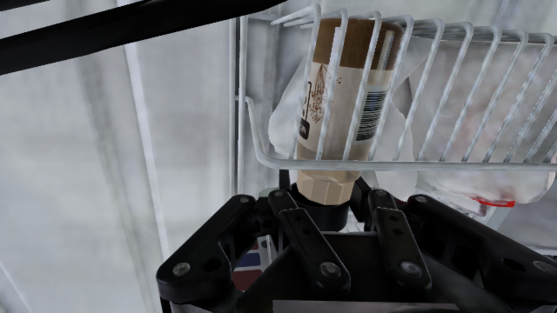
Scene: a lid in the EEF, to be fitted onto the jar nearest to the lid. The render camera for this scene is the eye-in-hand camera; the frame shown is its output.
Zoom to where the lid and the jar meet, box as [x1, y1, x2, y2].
[260, 140, 370, 250]
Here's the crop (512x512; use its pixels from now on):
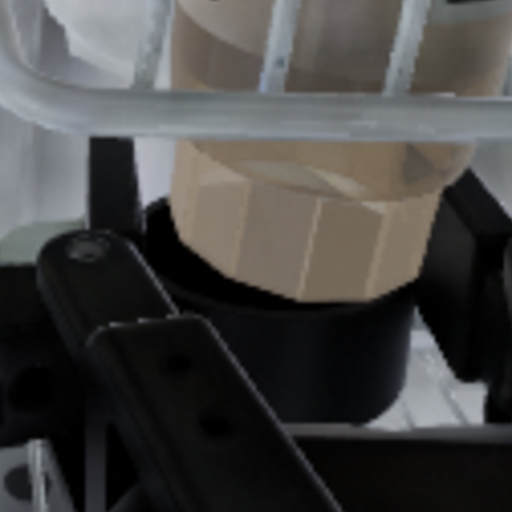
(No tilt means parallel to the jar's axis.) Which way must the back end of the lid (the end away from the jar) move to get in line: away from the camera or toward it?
Away from the camera
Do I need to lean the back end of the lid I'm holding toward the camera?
No.
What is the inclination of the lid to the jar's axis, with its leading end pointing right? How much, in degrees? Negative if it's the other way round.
-8
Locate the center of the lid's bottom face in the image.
(268, 241)
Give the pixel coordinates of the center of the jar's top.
(295, 223)
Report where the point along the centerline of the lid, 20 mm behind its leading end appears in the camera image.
(261, 354)
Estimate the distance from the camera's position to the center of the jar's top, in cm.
16.5 cm
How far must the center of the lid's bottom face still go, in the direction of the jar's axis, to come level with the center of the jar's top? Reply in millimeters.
4 mm
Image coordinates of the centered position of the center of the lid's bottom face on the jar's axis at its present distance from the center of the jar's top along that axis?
(290, 245)
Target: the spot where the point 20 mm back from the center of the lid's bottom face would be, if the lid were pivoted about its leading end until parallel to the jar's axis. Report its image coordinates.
(246, 343)
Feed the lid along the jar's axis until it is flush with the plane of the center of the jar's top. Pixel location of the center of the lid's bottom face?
(273, 219)
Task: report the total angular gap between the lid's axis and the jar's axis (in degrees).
10°
